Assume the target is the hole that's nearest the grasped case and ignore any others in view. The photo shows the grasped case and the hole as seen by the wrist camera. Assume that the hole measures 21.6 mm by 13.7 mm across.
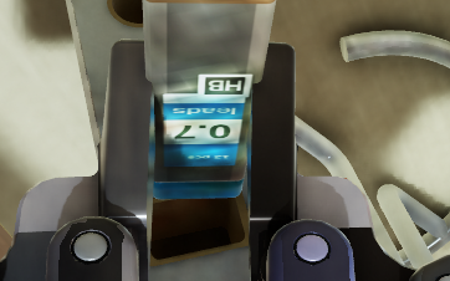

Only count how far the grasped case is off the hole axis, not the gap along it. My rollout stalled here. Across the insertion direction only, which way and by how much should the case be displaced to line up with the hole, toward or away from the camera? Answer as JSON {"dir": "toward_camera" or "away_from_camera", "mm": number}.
{"dir": "toward_camera", "mm": 1.6}
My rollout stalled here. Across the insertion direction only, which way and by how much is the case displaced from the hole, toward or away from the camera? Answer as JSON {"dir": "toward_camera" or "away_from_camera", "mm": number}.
{"dir": "away_from_camera", "mm": 1.6}
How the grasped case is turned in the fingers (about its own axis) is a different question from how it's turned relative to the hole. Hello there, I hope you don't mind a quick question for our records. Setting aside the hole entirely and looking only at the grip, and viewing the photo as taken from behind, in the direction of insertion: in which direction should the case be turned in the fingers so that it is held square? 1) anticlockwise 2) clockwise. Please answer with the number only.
2
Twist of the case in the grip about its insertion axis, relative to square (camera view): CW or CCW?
CCW
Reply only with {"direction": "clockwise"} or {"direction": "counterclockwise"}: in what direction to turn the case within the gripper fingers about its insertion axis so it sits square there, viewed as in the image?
{"direction": "clockwise"}
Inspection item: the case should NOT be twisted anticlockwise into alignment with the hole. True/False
False
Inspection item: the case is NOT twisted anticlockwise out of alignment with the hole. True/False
True
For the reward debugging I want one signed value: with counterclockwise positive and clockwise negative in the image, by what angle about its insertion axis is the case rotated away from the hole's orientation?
-11°
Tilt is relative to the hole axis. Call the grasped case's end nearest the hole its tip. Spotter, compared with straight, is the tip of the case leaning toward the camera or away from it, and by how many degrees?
Away from the camera, 2°
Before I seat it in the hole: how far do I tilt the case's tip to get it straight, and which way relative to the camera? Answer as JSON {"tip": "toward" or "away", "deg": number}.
{"tip": "toward", "deg": 2}
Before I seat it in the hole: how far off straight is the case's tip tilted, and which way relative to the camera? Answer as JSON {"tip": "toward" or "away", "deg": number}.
{"tip": "away", "deg": 2}
